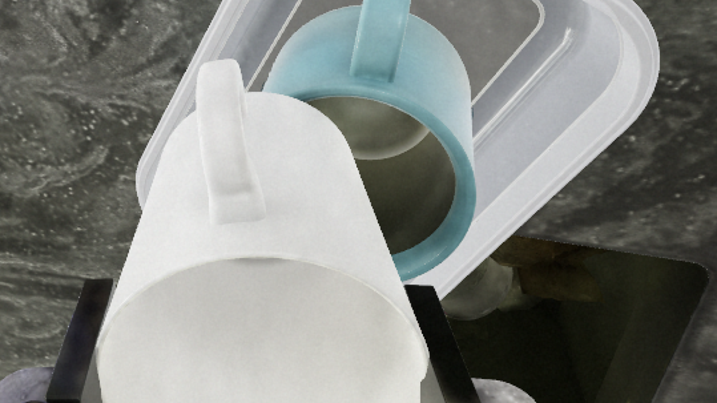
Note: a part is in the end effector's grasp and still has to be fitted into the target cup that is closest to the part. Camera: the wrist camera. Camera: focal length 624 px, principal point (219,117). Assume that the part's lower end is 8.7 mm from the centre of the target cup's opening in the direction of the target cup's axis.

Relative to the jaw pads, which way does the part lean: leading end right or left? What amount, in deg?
0°

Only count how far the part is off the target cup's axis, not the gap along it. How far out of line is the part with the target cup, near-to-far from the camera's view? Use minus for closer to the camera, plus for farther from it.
-1 mm

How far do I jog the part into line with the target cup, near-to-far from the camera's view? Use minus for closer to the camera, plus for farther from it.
+1 mm

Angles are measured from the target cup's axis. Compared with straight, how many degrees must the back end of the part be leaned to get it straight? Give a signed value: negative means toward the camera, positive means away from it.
+5°

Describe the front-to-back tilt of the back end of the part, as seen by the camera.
Leaning toward the camera

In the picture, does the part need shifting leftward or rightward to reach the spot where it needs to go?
It needs shifting rightward.

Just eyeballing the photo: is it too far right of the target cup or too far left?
It's too far left.

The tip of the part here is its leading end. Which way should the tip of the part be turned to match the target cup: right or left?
Right

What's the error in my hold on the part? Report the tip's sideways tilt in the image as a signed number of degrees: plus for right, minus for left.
-13°
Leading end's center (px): (256,180)
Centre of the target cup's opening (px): (346,195)
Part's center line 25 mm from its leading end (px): (256,225)
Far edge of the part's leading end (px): (237,255)
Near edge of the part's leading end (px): (277,92)
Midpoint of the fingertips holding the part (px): (258,288)
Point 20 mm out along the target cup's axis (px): (339,231)
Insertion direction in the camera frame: [0.28, -0.46, 0.84]
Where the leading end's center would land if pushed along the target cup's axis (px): (261,166)
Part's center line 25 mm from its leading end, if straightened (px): (236,225)
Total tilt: 14°
